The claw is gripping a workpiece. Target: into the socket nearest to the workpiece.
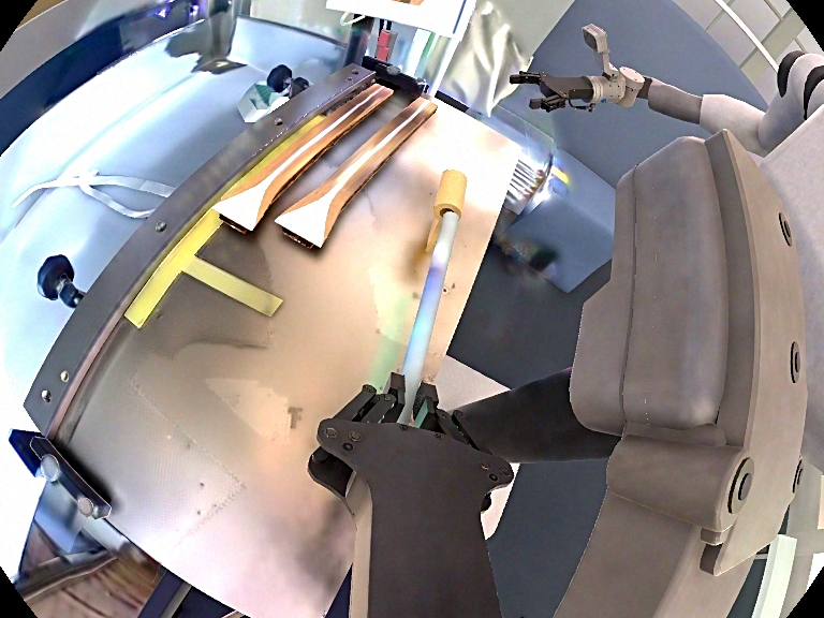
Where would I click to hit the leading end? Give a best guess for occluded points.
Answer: (451, 217)

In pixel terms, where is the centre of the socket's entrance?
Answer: (447, 213)

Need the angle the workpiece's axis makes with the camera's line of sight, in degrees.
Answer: 46.4°

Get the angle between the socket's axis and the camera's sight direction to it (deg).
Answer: 45.2°

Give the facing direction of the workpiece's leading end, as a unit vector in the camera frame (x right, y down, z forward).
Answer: [0.24, -0.86, 0.45]

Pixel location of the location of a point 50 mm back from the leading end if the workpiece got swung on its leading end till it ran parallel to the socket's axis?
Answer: (441, 265)

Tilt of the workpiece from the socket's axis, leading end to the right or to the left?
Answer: right

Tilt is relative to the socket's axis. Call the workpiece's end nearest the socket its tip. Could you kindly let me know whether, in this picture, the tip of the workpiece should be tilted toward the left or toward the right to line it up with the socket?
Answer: The tip should be tilted toward the left.

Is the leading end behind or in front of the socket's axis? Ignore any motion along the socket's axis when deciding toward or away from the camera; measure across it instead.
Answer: in front

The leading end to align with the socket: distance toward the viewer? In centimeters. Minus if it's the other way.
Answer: -0.90
